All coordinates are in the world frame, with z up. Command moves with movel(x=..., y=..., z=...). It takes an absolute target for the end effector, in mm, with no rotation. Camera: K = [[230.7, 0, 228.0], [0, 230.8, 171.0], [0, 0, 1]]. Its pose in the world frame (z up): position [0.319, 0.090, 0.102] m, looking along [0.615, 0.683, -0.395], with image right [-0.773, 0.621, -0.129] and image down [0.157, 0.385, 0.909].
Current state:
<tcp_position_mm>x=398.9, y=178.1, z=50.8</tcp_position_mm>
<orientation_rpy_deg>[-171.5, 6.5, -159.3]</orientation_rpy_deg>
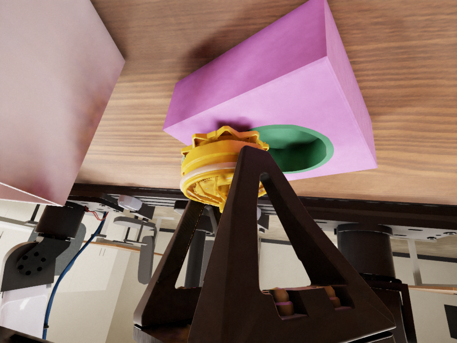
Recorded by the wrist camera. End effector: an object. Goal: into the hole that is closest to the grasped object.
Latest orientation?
[-171.5, 6.5, -159.3]
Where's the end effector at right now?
x=398.9, y=178.1, z=50.8
